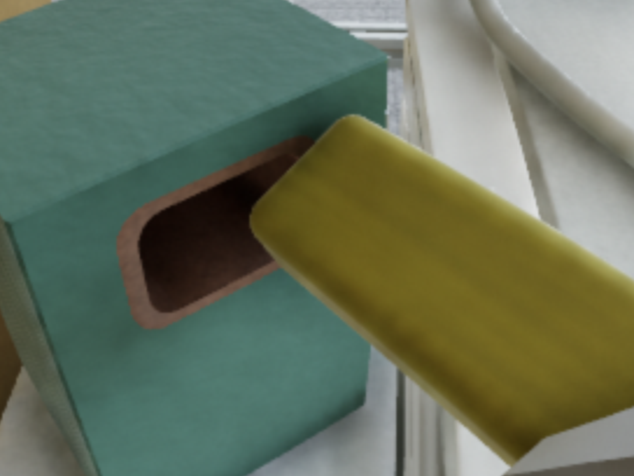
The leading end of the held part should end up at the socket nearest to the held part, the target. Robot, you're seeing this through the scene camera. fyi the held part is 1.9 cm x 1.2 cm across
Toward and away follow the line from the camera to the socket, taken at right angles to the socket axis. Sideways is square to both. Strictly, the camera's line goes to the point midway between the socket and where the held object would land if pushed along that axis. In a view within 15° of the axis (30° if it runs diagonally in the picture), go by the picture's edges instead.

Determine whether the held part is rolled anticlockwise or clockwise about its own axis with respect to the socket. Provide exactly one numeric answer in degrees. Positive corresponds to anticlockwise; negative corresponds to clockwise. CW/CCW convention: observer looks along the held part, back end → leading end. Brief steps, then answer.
Across its leading end, its midline runs from x=257, y=238 to x=360, y=132
Matched to the socket, that would run from x=247, y=215 to x=366, y=156
So it's rolled about 25° anticlockwise
Answer: 25
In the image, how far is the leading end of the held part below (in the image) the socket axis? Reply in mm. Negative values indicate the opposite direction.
-11.0
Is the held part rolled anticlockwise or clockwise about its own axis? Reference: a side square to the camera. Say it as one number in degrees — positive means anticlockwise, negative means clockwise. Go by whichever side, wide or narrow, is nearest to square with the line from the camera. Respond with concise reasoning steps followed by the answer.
Across its leading end, its midline runs from x=257, y=238 to x=360, y=132
Square to the camera, that would run from x=267, y=246 to x=351, y=121
So it's rolled about 15° clockwise
Answer: -15
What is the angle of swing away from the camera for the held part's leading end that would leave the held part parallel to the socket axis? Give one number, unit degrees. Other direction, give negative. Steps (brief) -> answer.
If it were straight, the held part would be seen about 51° from end-on
It's seen about 47° from end-on
Its back end leans 51 - 47 = 4° nearer to the camera, so its leading end points further from the camera
Answer: -4
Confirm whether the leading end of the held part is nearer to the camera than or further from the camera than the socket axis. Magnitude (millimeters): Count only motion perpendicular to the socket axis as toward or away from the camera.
Further, 2.8 mm
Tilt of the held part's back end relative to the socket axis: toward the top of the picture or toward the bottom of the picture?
Up
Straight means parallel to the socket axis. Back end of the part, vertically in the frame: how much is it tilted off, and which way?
3°, up
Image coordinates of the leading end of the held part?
x=309, y=184
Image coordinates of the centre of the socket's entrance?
x=228, y=235
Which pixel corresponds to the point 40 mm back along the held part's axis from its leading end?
x=573, y=376
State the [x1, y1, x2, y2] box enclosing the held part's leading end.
[235, 102, 375, 262]
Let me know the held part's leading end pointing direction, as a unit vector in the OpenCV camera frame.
[-0.45, -0.46, 0.77]
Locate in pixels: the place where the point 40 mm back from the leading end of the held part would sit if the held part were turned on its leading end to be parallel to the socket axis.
x=563, y=400
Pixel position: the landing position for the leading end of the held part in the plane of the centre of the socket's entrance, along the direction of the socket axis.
x=300, y=176
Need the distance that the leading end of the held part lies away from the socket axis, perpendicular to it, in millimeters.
11.4 mm
